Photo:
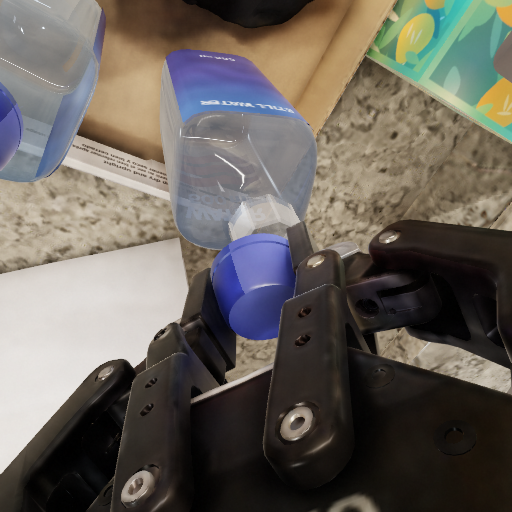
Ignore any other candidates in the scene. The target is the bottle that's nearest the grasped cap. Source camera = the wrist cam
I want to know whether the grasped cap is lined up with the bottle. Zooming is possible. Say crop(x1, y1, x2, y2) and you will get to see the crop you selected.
crop(160, 140, 380, 360)
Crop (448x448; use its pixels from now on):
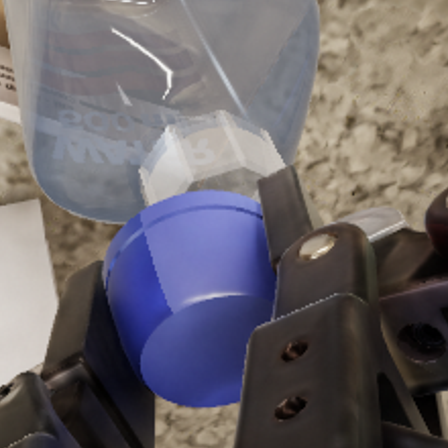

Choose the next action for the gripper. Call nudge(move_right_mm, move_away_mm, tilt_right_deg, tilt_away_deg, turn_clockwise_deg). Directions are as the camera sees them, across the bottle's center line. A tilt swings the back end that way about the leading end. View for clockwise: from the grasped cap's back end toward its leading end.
nudge(7.7, -2.1, 2, -4, 0)

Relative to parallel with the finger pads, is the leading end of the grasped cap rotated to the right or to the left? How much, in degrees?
0 degrees

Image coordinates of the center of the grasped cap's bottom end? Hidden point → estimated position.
(194,260)

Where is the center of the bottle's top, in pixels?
(229,224)

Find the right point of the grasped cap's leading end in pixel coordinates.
(283,230)

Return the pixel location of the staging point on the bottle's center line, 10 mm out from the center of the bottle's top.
(244,260)

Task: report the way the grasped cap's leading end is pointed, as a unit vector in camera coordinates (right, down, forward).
[-0.19, -0.64, 0.74]

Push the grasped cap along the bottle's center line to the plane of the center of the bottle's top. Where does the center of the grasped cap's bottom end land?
(191,249)

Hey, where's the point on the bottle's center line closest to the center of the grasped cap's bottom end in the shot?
(234,235)

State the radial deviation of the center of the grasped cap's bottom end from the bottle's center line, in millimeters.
8.0 mm

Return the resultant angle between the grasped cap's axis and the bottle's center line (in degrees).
5 degrees
